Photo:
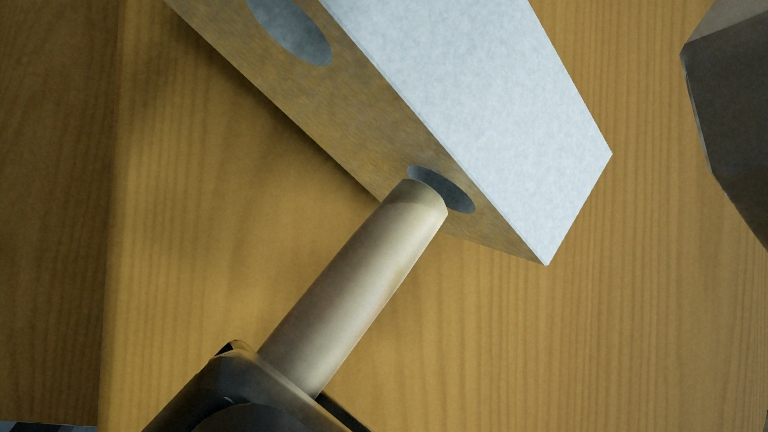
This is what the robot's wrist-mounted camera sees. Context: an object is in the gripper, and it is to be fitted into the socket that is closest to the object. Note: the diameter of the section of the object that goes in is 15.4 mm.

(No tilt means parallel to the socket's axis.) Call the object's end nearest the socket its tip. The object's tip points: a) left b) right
b
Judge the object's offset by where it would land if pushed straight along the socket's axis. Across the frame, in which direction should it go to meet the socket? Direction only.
right
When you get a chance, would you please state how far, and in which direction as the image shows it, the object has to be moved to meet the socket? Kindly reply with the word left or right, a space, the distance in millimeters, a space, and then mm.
right 2.1 mm
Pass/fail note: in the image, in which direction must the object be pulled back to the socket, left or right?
Right
